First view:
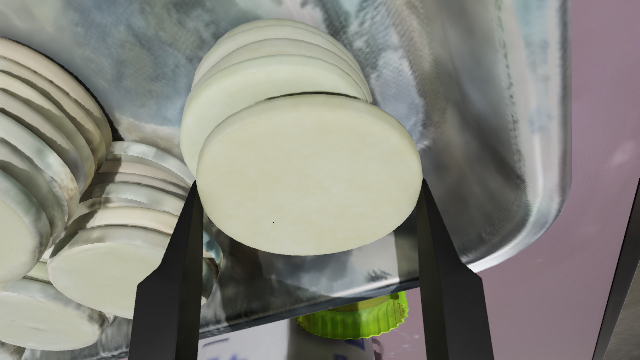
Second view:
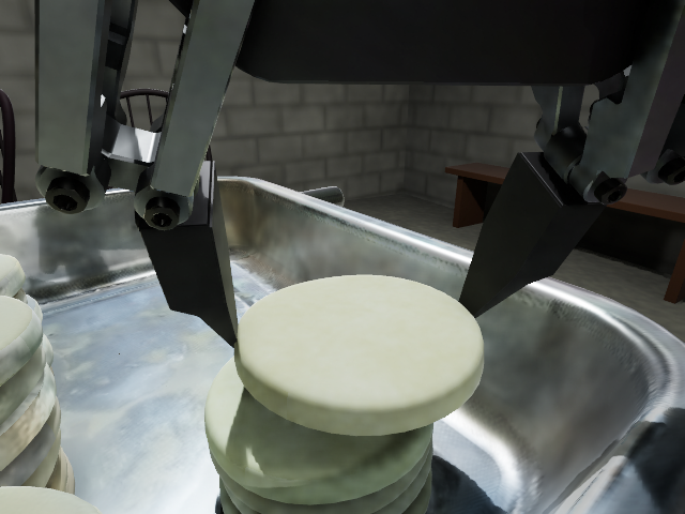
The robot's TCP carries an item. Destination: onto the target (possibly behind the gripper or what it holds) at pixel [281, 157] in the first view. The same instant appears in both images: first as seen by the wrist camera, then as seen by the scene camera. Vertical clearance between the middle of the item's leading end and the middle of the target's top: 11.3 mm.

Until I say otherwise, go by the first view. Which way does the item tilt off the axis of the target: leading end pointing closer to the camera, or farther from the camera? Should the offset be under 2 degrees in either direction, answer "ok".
ok
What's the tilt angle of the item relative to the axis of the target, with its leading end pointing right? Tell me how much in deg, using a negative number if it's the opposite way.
-1
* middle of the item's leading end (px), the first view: (310, 179)
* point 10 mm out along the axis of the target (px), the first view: (279, 176)
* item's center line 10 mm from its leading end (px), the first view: (310, 200)
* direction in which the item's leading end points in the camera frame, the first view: [-0.03, -0.71, 0.70]
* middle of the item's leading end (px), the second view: (357, 344)
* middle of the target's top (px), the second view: (324, 376)
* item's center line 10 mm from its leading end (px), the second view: (358, 317)
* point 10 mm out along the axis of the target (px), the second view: (324, 351)
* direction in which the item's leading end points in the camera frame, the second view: [-0.01, 0.92, 0.39]
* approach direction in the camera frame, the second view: [0.00, 0.92, 0.39]
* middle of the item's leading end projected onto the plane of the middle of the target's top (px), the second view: (357, 373)
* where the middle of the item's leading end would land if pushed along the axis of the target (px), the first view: (310, 158)
